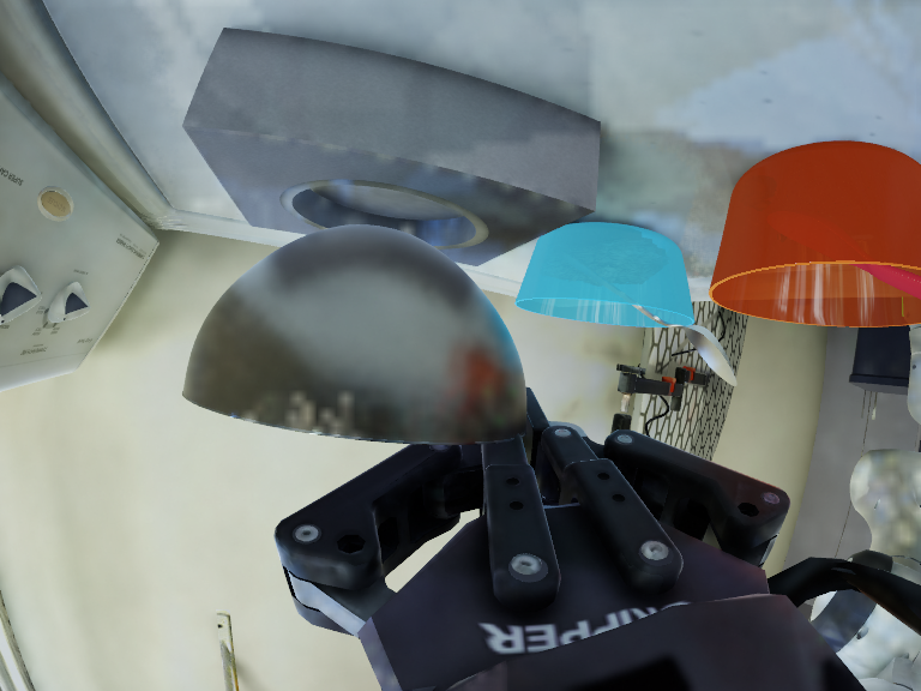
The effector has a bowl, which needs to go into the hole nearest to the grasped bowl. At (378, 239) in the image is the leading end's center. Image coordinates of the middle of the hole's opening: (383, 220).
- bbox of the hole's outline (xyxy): [292, 185, 475, 246]
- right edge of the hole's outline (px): (473, 237)
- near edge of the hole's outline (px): (389, 189)
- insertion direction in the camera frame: [0.15, -0.99, 0.03]
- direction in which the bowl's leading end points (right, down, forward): [0.13, -0.99, 0.07]
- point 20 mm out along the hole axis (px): (375, 265)
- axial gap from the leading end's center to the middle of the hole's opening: 14.6 mm
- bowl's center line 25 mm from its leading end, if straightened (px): (367, 306)
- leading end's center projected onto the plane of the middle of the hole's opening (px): (385, 203)
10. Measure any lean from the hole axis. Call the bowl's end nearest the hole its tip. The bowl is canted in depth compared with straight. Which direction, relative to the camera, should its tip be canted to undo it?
Toward the camera
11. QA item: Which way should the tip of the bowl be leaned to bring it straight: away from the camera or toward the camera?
The tip should be leaned 3° toward the camera.
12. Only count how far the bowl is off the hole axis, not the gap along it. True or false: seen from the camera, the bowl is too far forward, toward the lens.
True
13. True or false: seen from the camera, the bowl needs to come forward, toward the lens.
False
